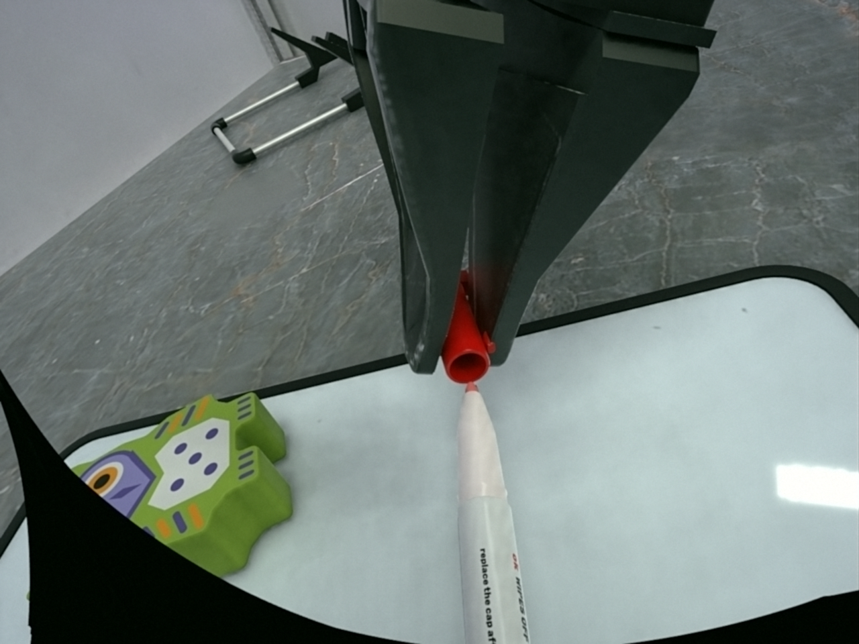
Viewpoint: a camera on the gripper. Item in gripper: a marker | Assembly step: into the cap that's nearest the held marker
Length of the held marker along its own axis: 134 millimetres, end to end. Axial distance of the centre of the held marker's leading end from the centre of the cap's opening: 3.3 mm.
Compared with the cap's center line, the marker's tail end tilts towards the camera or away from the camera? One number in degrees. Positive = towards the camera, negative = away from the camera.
-1

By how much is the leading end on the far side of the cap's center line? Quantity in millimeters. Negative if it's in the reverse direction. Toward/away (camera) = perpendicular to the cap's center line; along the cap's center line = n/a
1.9

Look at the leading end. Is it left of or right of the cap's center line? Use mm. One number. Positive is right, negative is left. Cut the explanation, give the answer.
-0.5

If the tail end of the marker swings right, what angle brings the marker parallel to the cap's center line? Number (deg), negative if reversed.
9

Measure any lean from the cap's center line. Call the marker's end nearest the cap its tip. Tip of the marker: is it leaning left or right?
Right.

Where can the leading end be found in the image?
[471, 383]

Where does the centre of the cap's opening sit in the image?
[467, 367]

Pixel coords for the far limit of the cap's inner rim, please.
[472, 380]

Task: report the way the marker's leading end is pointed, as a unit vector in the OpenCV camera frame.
[-0.02, -0.64, 0.77]
